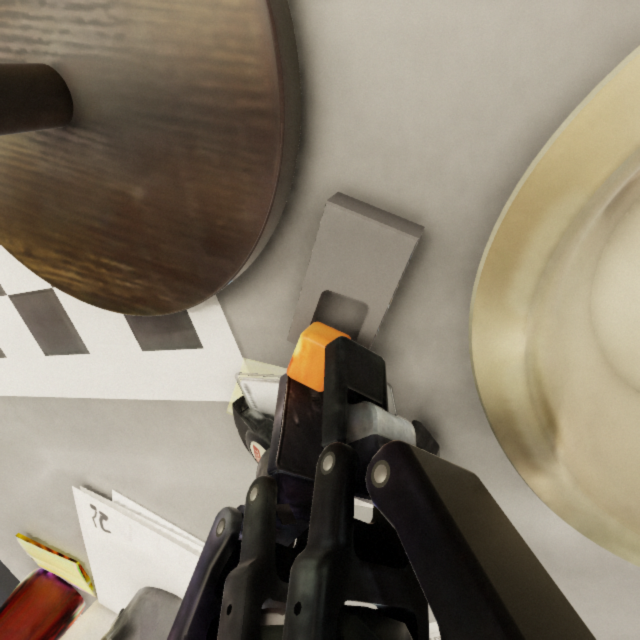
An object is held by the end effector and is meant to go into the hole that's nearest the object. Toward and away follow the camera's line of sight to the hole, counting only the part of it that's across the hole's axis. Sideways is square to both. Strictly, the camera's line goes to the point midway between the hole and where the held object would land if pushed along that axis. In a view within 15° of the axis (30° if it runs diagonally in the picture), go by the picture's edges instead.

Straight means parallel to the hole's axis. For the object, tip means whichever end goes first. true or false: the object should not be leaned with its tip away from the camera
true
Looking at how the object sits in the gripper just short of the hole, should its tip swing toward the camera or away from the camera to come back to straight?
Its tip should swing 4° toward the camera.
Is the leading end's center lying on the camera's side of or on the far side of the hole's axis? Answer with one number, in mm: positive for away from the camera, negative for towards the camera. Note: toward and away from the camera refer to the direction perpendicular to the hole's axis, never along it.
11.2
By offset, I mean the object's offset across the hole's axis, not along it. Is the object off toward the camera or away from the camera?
away from the camera
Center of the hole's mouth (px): x=336, y=322
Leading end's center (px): x=325, y=348
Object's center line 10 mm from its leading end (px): x=313, y=360
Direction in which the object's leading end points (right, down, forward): [0.45, -0.35, 0.82]
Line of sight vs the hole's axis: 36 deg
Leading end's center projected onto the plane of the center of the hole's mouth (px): x=328, y=345
